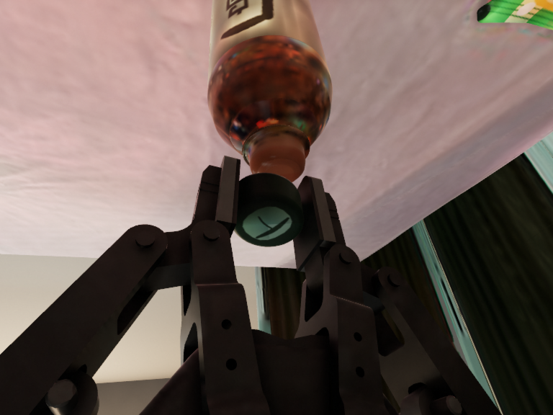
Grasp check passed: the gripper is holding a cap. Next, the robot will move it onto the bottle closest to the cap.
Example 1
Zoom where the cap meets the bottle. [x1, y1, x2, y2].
[210, 140, 340, 270]
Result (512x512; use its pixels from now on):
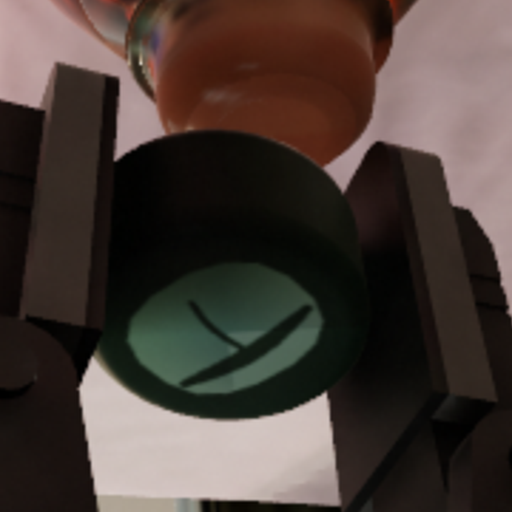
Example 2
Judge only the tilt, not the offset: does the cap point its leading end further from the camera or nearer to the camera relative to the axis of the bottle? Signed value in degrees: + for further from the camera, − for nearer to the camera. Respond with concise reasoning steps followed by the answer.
Leading end at (218, 230)
10 mm back along its center line: (221, 293)
If it were straight, that would be at (226, 307)
The difference has a component of 12.1 px nearer to the camera
At about 4.89 px/mm, that's 12.1 / 4.89 = 2.5 mm
Its rear end leans asin(2.5 / 10) = 14° that way, so its leading end points further from the camera
So: 14
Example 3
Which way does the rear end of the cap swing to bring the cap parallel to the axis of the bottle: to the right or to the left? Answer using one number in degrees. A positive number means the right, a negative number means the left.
1
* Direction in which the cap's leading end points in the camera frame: [-0.06, -0.68, 0.73]
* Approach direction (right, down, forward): [-0.10, -0.84, 0.54]
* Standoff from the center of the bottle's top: 12.2 mm
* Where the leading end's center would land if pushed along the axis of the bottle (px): (209, 144)
